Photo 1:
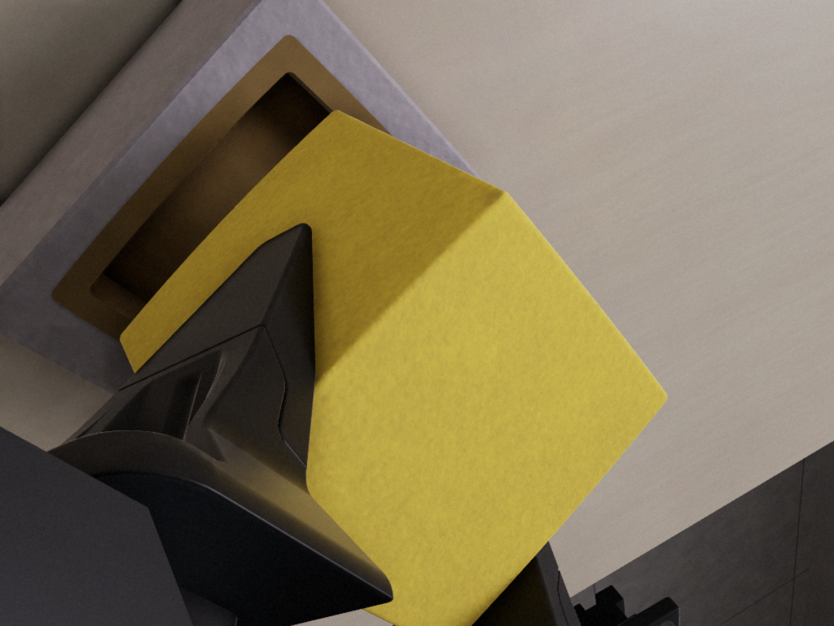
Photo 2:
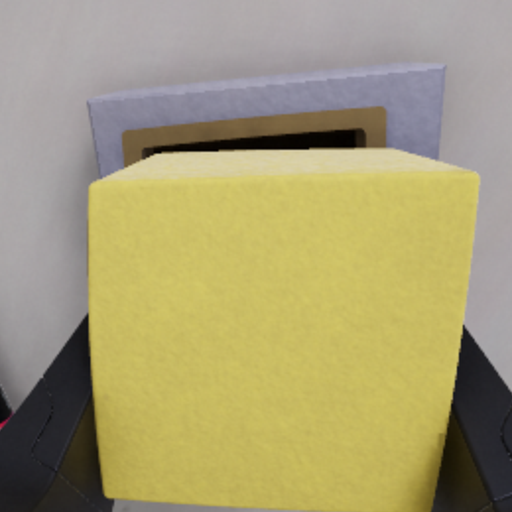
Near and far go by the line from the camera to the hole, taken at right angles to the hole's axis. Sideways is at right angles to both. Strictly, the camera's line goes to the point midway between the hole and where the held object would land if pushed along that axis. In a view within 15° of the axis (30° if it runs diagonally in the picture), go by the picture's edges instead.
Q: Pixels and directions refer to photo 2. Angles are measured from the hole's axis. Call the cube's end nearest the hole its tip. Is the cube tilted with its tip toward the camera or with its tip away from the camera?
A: It's tilted 5° with its tip away from the camera.
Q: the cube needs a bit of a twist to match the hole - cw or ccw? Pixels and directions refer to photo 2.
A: ccw
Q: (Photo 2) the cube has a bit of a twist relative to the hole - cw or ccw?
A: cw
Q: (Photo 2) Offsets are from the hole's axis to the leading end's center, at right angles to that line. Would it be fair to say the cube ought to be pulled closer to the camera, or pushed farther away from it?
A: pulled
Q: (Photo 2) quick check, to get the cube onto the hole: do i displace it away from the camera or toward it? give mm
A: toward the camera, 0.7 mm
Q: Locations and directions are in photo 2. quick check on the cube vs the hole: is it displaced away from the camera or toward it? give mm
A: away from the camera, 0.7 mm
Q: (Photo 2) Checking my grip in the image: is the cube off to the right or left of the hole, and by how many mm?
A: Right, 4.0 mm
